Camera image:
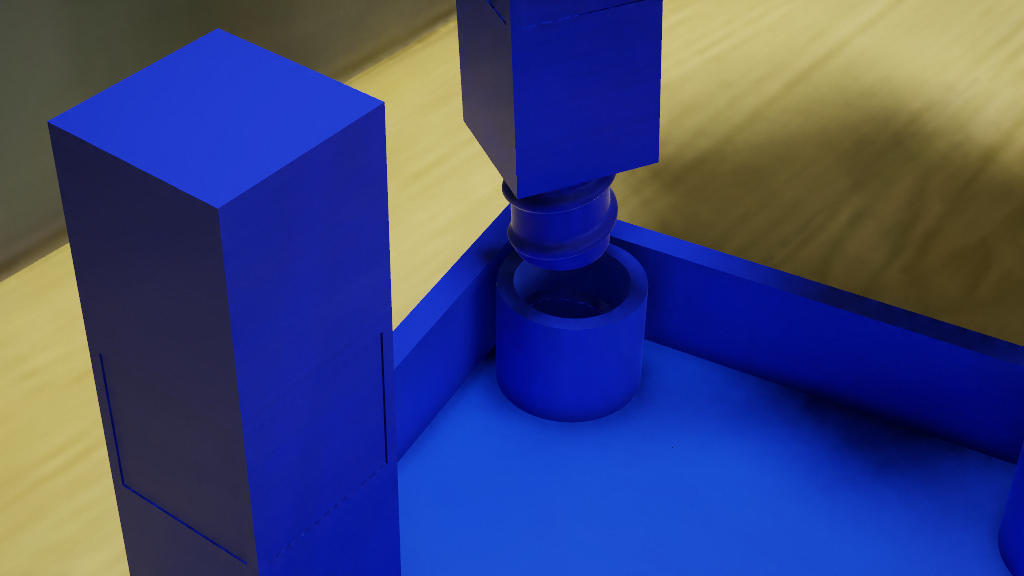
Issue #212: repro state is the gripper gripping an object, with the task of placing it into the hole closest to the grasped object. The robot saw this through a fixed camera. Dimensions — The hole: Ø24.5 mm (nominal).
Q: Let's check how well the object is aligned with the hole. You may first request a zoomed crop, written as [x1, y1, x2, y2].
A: [290, 0, 710, 420]
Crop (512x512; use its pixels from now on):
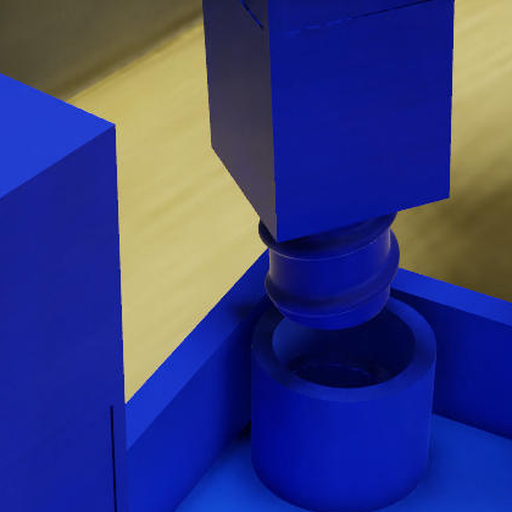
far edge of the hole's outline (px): (345, 299)
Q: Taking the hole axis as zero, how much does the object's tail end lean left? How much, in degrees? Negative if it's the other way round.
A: 3
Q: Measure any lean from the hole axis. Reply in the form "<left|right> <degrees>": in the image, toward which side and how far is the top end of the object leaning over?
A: left 3
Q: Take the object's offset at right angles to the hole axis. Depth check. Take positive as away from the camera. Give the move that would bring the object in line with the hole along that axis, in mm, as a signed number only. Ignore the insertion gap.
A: -2.6
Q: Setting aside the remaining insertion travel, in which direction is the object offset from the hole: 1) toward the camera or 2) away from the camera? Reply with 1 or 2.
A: 2
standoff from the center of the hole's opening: 8.3 mm
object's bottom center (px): (329, 294)
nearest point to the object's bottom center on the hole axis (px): (346, 304)
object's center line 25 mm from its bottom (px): (326, 171)
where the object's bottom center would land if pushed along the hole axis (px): (327, 332)
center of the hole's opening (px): (344, 342)
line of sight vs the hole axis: 52°
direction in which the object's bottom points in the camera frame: [0.03, 0.77, 0.63]
